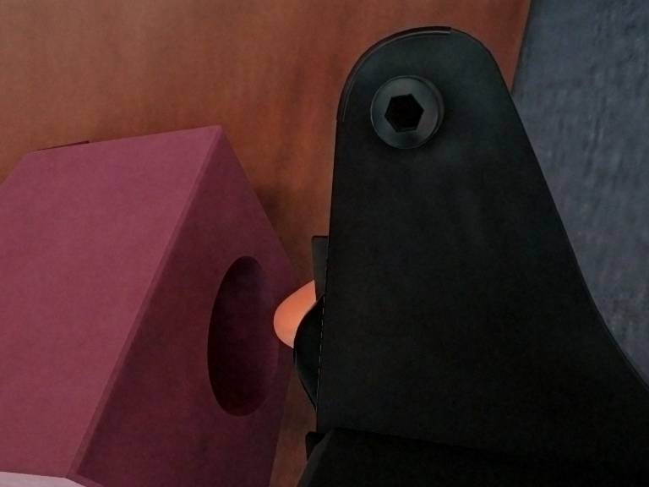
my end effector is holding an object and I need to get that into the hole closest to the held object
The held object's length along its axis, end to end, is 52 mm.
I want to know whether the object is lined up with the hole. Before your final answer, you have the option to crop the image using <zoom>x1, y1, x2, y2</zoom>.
<zoom>140, 190, 430, 480</zoom>
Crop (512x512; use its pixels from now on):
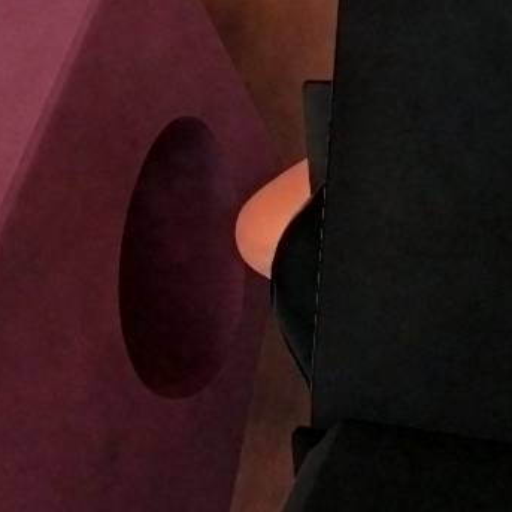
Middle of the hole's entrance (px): (191, 259)
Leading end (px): (235, 235)
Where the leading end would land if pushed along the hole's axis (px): (185, 236)
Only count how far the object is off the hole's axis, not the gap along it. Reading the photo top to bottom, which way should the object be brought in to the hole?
Toward the bottom
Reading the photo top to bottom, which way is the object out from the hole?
Toward the top
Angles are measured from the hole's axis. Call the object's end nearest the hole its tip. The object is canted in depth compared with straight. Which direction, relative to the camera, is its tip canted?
Toward the camera
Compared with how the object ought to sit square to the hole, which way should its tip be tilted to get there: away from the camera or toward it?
Away from the camera
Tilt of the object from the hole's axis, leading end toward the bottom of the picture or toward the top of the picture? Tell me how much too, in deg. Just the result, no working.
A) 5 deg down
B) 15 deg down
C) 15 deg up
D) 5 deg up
A
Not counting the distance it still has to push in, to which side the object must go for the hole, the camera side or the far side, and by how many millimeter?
To the far side, 1.8 mm.
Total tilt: 15 deg
